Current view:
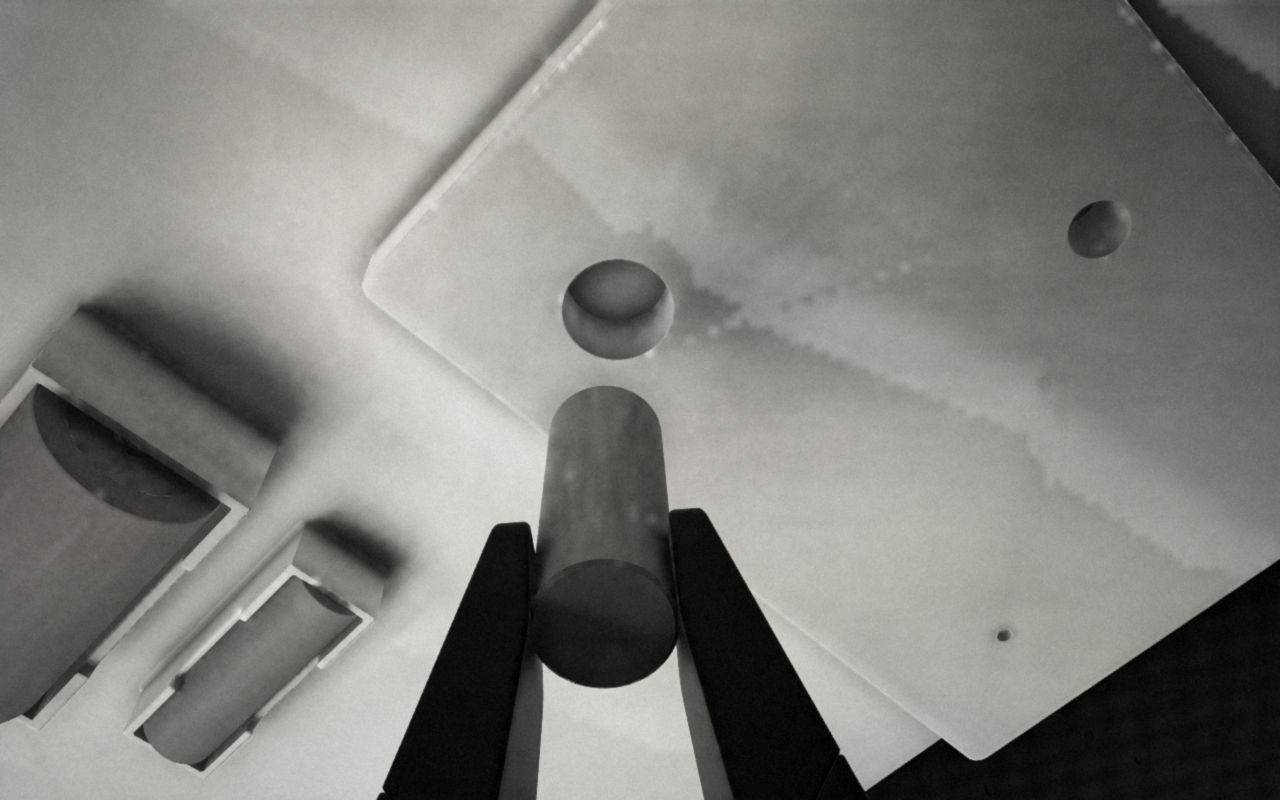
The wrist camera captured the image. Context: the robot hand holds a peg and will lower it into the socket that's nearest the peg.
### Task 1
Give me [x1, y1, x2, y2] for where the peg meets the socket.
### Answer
[220, 20, 1000, 800]
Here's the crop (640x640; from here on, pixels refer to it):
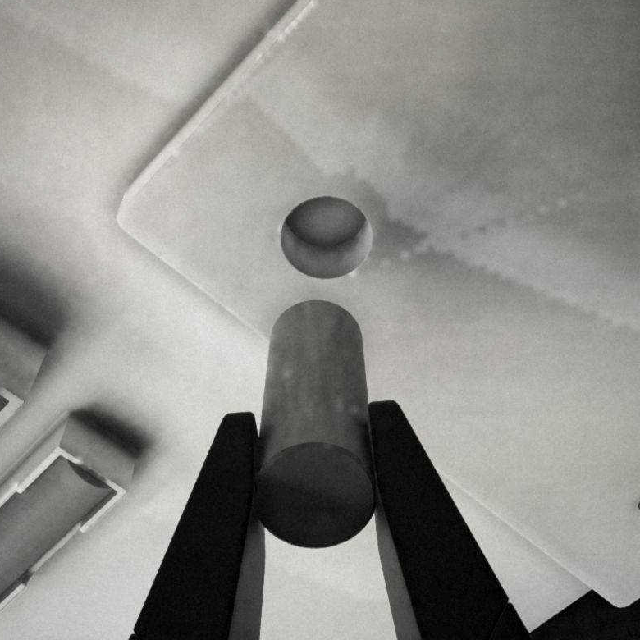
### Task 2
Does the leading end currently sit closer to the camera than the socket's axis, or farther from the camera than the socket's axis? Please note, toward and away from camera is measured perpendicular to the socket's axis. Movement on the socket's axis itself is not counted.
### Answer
farther
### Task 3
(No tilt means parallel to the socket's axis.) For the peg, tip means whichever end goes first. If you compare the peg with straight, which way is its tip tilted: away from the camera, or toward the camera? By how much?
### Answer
Away from the camera, 8 degrees
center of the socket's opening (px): [326, 238]
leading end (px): [316, 341]
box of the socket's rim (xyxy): [281, 197, 370, 278]
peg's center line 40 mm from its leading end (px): [315, 461]
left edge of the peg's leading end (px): [270, 342]
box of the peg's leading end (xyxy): [270, 299, 362, 382]
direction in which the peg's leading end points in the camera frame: [-0.02, -0.38, 0.92]
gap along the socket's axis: 19.2 mm
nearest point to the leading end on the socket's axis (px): [328, 288]
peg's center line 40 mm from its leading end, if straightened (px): [317, 492]
